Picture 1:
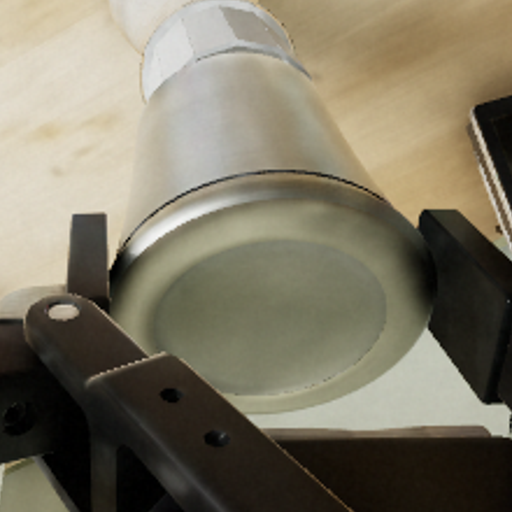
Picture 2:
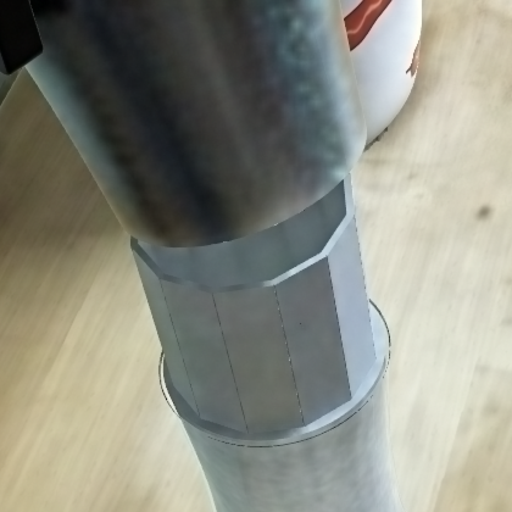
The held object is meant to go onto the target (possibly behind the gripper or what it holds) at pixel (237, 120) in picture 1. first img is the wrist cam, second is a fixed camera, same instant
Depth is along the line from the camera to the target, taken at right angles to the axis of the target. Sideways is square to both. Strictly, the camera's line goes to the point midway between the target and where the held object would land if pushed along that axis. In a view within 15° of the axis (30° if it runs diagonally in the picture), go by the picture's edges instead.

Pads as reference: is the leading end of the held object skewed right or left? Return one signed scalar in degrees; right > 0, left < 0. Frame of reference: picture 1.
1

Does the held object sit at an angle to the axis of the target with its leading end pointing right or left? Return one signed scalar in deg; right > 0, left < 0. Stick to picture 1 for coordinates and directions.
6

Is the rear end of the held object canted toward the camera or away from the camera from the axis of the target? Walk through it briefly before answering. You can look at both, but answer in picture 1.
Leading end at [230, 135]
50 mm back along its center line: [258, 276]
If it were straight, that would be at [266, 226]
The difference has a component of 48.1 px away from the camera
At about 4.28 px/mm, that's 48.1 / 4.28 = 11.2 mm
Its rear end leans asin(11.2 / 50) = 13° that way, so its leading end points toward the camera
=> Away
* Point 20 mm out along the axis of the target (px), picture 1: [250, 149]
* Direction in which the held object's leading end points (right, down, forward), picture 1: [0.01, -0.65, 0.76]
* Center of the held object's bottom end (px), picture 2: [239, 168]
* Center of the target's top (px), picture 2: [240, 209]
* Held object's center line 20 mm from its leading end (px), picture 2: [202, 71]
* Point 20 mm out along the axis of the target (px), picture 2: [221, 124]
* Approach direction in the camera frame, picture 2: [0.17, 0.61, 0.78]
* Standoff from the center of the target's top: 7.3 mm
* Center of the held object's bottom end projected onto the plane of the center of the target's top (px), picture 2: [246, 198]
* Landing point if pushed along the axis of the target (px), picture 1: [226, 125]

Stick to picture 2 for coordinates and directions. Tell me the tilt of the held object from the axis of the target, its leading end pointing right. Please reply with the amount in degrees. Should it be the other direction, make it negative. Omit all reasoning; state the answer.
8

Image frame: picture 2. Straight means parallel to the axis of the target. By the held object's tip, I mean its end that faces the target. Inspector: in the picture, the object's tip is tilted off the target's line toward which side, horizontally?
Right
